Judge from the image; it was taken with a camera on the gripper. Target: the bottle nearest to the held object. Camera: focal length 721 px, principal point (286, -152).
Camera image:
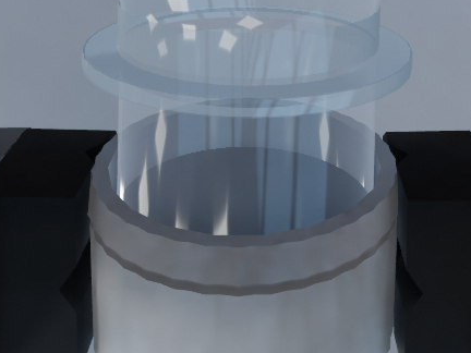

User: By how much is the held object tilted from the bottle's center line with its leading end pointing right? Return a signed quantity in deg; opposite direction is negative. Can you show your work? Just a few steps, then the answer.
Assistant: Leading end at (245, 157)
10 mm back along its center line: (245, 251)
If it were straight, that would be at (243, 253)
The difference has a component of 1.5 px right
At about 9.68 px/mm, that's 1.5 / 9.68 = 0.2 mm
Its rear end leans asin(0.2 / 10) = 1° that way, so its leading end points left
Answer: -1
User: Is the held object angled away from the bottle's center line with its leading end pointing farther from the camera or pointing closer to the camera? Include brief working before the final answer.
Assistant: Leading end at (245, 157)
10 mm back along its center line: (245, 251)
If it were straight, that would be at (243, 253)
The difference has a component of 2.2 px farther from the camera
At about 5.55 px/mm, that's 2.2 / 5.55 = 0.4 mm
Its rear end leans asin(0.4 / 10) = 2° that way, so its leading end points closer to the camera
Answer: Closer
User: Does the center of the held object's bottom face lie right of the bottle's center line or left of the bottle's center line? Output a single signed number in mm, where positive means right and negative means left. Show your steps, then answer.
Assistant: Leading end at (245, 157), bottle at (249, 61)
Gap along the axis ≈ 9.9 mm
Pushed straight on, it lands at (247, 61)
Its miss has a component of 1.3 px left
Scale that way ≈ 9.73 px/mm
Offset = 1.3 / 9.73 = 0.1 mm
Answer: -0.1
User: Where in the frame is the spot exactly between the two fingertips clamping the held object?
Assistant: (250, 184)
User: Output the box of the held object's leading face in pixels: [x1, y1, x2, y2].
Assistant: [89, 96, 397, 249]
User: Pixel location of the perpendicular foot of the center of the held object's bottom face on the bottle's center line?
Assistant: (247, 156)
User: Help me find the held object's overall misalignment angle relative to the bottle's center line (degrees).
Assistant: 2°
